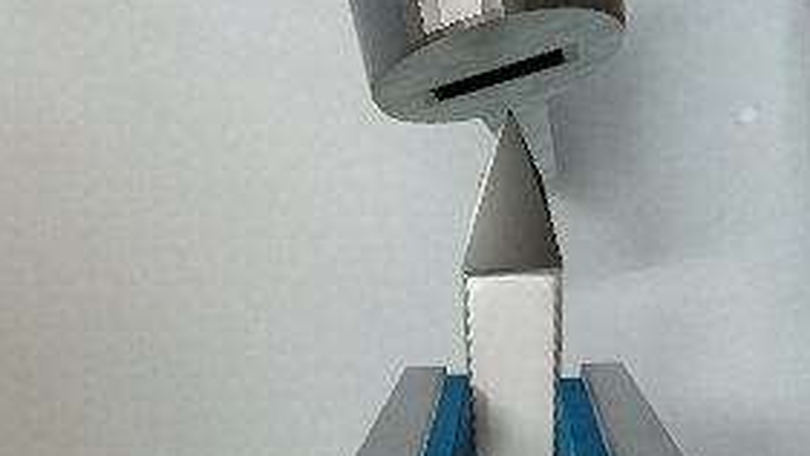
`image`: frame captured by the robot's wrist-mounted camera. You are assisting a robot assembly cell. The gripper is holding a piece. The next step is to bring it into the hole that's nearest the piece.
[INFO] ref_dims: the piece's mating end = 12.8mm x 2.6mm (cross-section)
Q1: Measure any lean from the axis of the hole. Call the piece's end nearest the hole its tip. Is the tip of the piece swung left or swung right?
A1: It's swung right.
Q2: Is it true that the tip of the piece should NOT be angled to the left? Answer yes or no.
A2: no
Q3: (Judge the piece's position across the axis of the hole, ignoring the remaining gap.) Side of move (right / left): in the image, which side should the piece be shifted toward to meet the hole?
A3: Left
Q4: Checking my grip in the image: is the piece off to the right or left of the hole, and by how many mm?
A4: Right, 1 mm
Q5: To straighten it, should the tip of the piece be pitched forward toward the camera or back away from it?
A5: The tip should be pitched back away from the camera.
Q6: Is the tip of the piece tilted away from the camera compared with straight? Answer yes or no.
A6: no
